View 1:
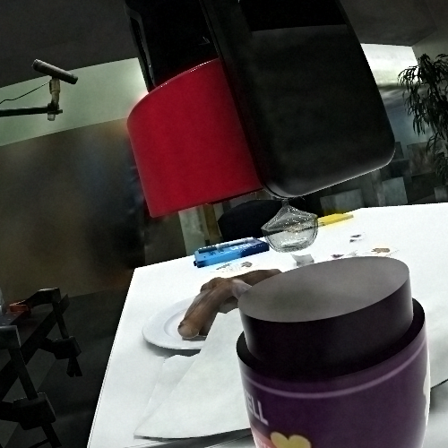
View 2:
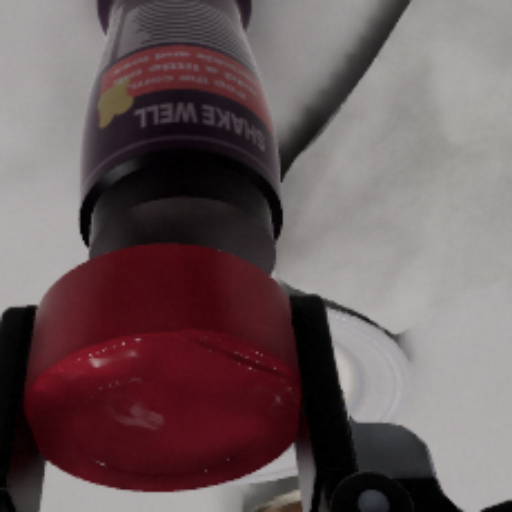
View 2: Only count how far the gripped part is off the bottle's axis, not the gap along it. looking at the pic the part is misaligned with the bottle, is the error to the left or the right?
to the left
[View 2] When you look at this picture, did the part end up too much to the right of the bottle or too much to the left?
left
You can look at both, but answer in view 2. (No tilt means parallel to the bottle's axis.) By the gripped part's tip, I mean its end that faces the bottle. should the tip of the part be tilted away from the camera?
no
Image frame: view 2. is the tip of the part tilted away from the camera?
yes
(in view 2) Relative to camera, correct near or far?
Far
